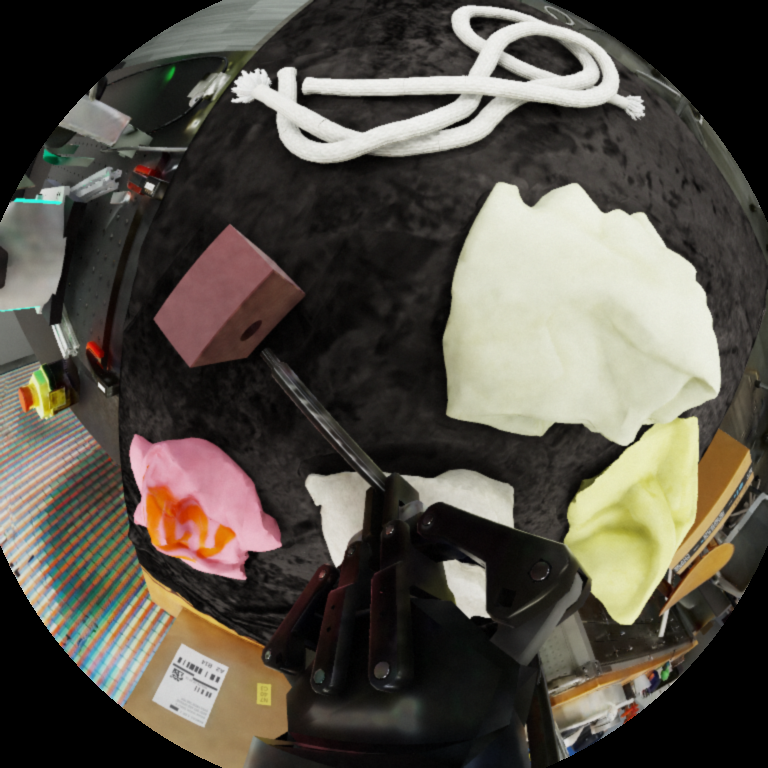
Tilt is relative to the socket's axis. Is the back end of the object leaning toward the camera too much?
Yes
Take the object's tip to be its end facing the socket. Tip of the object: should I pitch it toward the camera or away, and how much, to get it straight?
Toward, 6.3°
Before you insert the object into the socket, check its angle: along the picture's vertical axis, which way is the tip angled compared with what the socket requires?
Up
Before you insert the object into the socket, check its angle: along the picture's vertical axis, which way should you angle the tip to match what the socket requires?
Down
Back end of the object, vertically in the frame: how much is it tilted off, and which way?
3.9°, down
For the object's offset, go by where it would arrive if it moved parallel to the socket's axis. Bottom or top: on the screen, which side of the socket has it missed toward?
bottom
